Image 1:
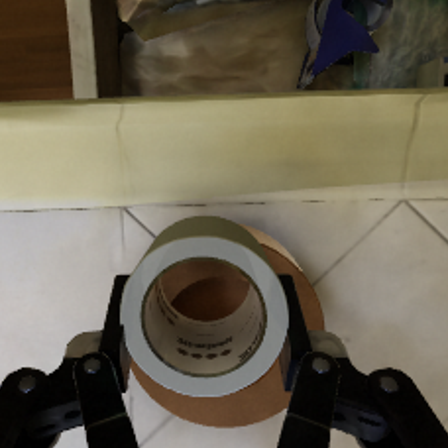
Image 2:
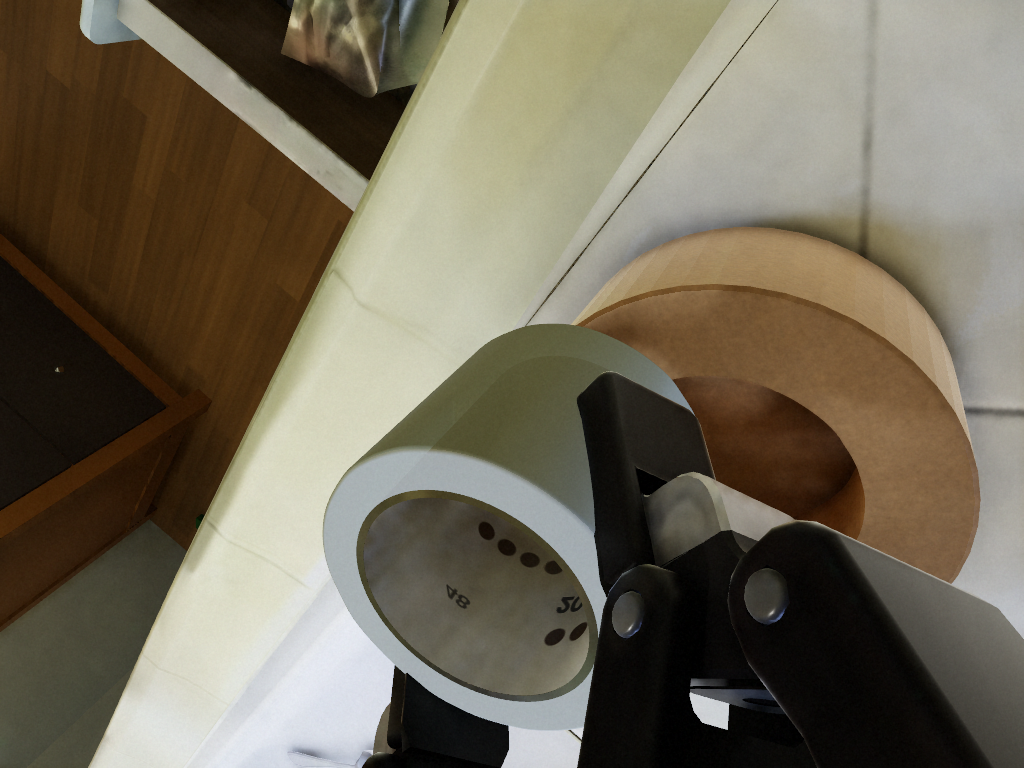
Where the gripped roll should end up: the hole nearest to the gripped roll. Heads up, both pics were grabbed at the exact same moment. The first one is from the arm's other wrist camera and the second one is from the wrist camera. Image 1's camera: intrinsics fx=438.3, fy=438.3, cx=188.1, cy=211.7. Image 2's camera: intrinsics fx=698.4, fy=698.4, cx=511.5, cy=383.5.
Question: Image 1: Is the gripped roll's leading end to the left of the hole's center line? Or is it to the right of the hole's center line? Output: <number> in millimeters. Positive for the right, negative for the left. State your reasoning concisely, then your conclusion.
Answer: Leading end at (205, 278), hole at (222, 335)
Gap along the axis ≈ 12.0 mm
Pushed straight in, it lands at (206, 271)
Its miss has a component of 17.5 px to the left
Scale that way ≈ 2.11 px/mm
Offset = 17.5 / 2.11 = 8.3 mm
So: -8.3

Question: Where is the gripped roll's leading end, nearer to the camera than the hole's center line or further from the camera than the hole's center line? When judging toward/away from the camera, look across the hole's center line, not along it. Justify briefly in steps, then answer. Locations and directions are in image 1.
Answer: Image 1: leading end at (205, 278), hole at (222, 335)
Image 2: leading end at (570, 446), hole at (716, 494)
Let g be the gap along the axis, d the offset away from image 1's camera, and s the offset to the right in image 1
s ≈ -8.3 mm
In image 1 it looks -24.2 mm out along the axis: 0.4 g + 0.91 d + 0.04 s = -24.2
In image 2 it looks -0.5 mm out along the axis: 0.61 g + 0.42 d - 0.67 s = -0.5
Solving: g = 11.6 mm, d = -31.3 mm
So: Nearer

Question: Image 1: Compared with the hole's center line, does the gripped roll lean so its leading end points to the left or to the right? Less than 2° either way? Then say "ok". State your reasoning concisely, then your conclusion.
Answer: Leading end at (205, 278)
30 mm back along its center line: (204, 301)
If it were straight, that would be at (203, 302)
The difference has a component of 0.9 px to the right
At about 2.67 px/mm, that's 0.9 / 2.67 = 0.3 mm
Its tail end leans asin(0.3 / 30) = 1° that way, so its leading end points to the left
So: ok
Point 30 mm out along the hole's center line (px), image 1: (222, 366)
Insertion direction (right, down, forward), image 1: [0.07, -0.14, 0.99]
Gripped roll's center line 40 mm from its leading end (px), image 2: (490, 570)
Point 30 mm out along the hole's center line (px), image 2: (689, 589)
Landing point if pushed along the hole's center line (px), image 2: (588, 418)

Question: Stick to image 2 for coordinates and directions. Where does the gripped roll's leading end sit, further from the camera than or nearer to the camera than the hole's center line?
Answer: Nearer

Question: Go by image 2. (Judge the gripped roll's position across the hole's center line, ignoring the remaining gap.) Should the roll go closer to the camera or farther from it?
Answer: Farther
